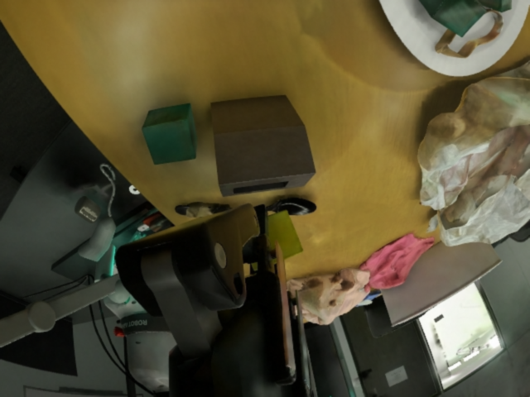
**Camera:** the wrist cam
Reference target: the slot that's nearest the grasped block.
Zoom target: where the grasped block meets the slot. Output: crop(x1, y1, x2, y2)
crop(180, 140, 300, 260)
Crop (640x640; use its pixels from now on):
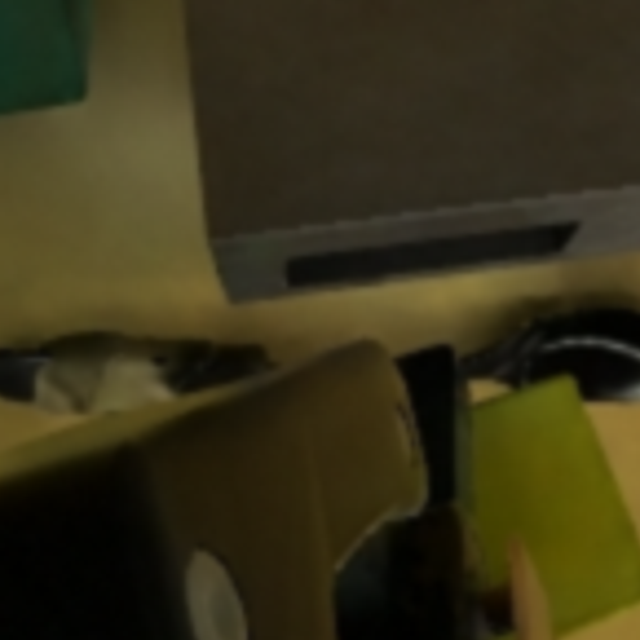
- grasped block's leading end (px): [440, 419]
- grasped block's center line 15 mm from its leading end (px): [485, 538]
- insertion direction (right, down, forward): [-0.16, -0.97, 0.21]
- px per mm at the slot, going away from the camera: 2.1
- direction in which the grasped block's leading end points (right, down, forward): [-0.35, -0.91, 0.19]
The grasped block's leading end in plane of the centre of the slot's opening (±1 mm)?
no
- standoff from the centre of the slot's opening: 19.1 mm
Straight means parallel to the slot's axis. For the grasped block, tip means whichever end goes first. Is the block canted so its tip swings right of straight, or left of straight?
Left
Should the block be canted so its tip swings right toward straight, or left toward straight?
Right
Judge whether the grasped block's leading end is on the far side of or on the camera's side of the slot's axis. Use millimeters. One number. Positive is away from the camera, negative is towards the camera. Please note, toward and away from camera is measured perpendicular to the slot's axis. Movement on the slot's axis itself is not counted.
3.3
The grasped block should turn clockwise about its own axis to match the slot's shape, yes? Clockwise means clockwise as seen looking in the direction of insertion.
yes
